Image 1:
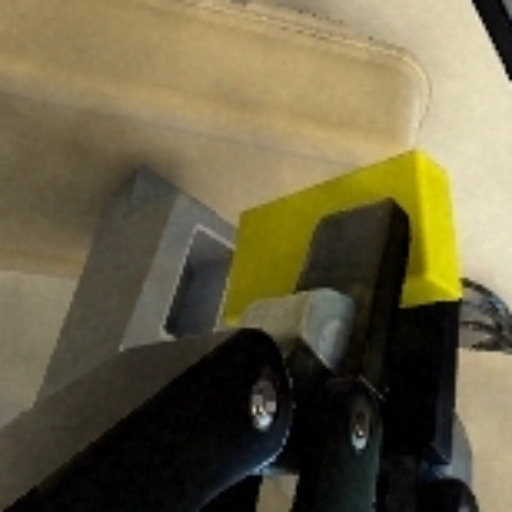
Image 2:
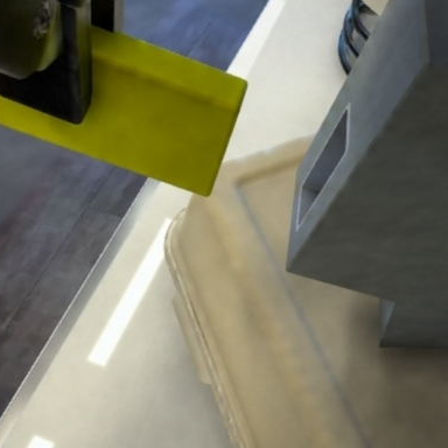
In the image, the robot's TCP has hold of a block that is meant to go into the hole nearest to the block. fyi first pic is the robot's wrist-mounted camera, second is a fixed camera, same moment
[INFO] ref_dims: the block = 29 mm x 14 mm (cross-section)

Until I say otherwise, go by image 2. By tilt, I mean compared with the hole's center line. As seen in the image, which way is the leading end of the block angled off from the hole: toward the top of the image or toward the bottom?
bottom
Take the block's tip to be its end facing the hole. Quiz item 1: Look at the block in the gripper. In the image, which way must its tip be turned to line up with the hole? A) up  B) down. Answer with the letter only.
A
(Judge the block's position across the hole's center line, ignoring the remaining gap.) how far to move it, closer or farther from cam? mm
farther, 4 mm
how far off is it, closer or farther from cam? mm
closer, 4 mm
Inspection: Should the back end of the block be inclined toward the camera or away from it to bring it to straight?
The back end should be inclined 3° toward the camera.
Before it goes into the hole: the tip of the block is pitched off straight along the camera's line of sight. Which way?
Toward the lens
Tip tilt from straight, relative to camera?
3° toward the camera.
